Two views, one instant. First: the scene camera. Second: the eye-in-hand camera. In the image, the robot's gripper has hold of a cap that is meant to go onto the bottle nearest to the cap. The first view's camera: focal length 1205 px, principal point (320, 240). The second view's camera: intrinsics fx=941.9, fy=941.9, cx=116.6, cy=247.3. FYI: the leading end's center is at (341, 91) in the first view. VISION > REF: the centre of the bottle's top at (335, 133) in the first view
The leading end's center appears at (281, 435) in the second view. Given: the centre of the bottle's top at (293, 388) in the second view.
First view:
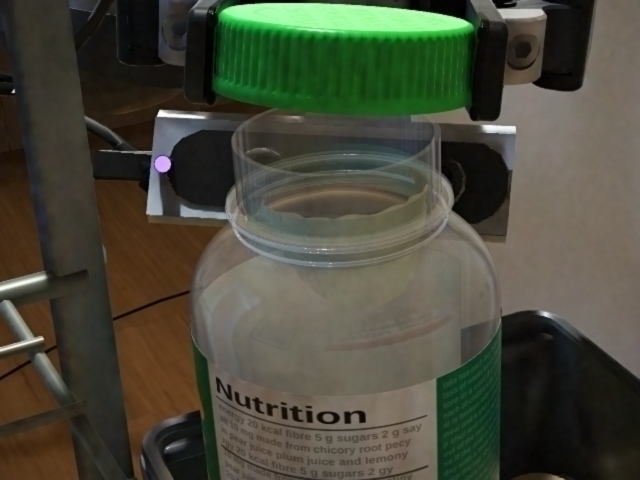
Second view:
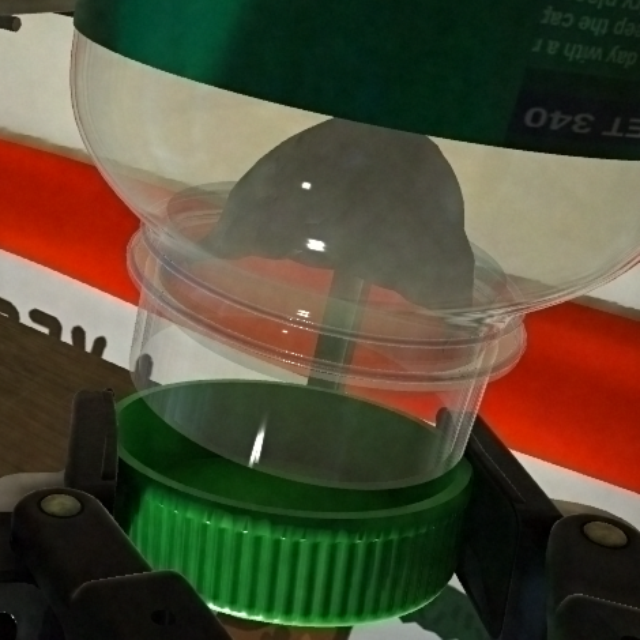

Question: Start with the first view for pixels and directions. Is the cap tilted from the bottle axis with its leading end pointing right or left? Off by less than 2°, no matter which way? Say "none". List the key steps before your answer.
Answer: Leading end at (341, 91)
10 mm back along its center line: (344, 46)
If it were straight, that would be at (339, 48)
The difference has a component of 4.4 px right
At about 4.47 px/mm, that's 4.4 / 4.47 = 1.0 mm
Its rear end leans asin(1.0 / 10) = 6° that way, so its leading end points left
Final answer: Left
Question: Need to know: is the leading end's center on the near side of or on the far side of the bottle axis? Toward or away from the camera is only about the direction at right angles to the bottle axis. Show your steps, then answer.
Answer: Leading end at (341, 91), bottle at (335, 133)
Gap along the axis ≈ 13.9 mm
Pushed straight on, it lands at (344, 147)
Its miss has a component of 15.1 px to the near side
Scale that way ≈ 1.63 px/mm
Offset = 15.1 / 1.63 = 9.3 mm
Final answer: Near side
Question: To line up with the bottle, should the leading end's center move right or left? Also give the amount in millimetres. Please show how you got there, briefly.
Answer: Leading end at (341, 91), bottle at (335, 133)
Gap along the axis ≈ 13.9 mm
Pushed straight on, it lands at (344, 147)
Its miss has a component of 7.8 px right
Scale that way ≈ 4.25 px/mm
Offset = 7.8 / 4.25 = 1.8 mm
Final answer: Left, 1.8 mm
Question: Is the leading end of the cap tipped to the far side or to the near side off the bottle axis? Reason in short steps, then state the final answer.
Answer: If it were straight, the cap would be seen about 70° from end-on
It's seen about 81° from end-on
Its rear end leans 81 - 70 = 11° to the far side, so its leading end points to the near side
Final answer: Near side
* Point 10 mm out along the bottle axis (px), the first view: (333, 93)
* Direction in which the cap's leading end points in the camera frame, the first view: [-0.05, 0.96, 0.28]
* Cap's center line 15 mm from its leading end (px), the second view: (273, 521)
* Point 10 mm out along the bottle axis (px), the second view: (279, 445)
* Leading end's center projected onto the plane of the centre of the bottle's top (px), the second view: (299, 361)
